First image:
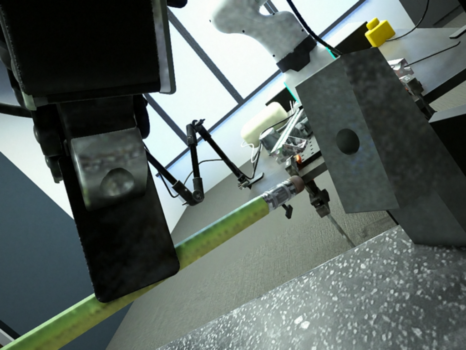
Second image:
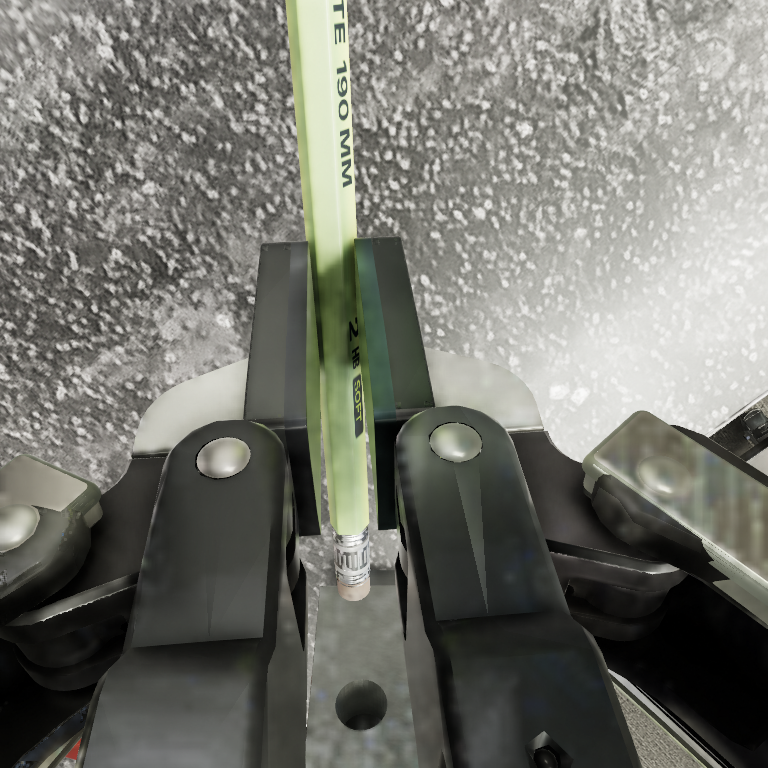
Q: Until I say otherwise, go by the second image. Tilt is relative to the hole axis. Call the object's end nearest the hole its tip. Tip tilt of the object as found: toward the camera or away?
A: As found, the tip is tilted 4° toward the camera.
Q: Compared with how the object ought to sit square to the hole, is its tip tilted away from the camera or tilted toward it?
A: Toward it
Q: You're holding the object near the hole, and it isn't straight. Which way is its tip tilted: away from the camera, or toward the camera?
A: toward
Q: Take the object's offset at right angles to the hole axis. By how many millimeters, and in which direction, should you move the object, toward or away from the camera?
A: 7 mm toward the camera
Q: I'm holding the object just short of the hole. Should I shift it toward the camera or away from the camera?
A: I should shift it toward the camera.
